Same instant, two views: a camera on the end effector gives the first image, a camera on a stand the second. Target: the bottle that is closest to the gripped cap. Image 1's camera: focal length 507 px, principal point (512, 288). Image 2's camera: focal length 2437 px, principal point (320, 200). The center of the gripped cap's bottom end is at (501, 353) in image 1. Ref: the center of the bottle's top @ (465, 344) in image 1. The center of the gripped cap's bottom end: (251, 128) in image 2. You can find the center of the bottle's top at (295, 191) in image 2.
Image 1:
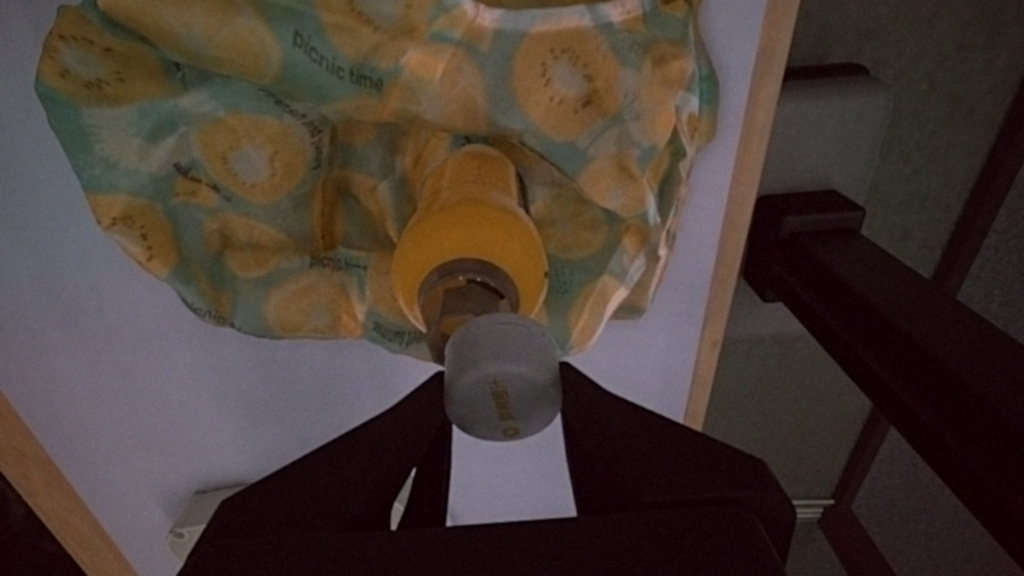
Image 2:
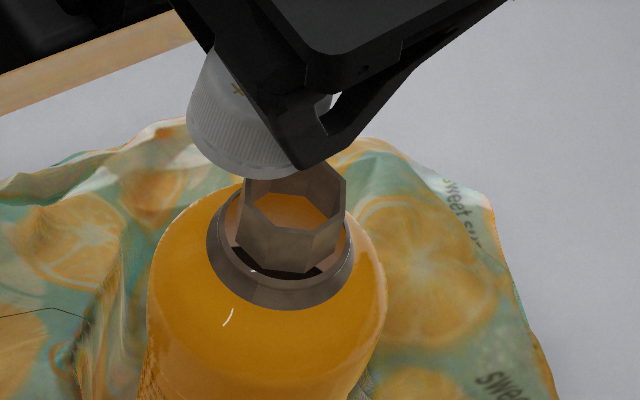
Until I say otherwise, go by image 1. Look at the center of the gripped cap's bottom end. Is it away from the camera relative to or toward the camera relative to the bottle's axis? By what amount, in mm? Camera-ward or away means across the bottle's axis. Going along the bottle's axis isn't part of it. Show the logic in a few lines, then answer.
Image 1: leading end at (501, 353), bottle at (465, 344)
Image 2: leading end at (251, 128), bottle at (295, 191)
Let g be the gap along the axis, d the offset away from image 1's camera, and s the offset to the right in image 1
s ≈ 10.6 mm
In image 1 it looks 2.1 mm out along the axis: 0.61 g + 0.79 d - 0.04 s = 2.1
In image 2 it looks -13.7 mm across the axis (right is positive): 0.77 d - 0.64 s = -13.7
Solving: g = 15.8 mm, d = -9.0 mm
So: 9.0 mm toward
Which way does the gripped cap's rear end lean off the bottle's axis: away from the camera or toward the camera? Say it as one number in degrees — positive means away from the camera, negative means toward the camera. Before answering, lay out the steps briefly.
If it were straight, the gripped cap would be seen about 39° from end-on
It's seen about 46° from end-on
Its rear end leans 46 - 39 = 7° away from the camera, so its leading end points toward the camera
So: 7
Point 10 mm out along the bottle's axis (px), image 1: (464, 364)
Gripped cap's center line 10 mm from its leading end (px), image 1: (502, 380)
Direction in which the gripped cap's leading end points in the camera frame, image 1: [-0.06, -0.62, 0.78]
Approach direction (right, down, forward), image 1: [-0.03, -0.52, 0.85]
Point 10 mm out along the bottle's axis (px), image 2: (302, 166)
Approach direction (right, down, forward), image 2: [-0.16, 0.57, 0.80]
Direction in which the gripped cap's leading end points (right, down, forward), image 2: [-0.25, 0.63, 0.74]
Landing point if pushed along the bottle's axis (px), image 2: (241, 168)
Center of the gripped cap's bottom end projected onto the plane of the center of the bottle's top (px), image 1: (500, 321)
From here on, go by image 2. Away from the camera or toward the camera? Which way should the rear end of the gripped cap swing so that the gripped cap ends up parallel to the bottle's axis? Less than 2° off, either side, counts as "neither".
Toward
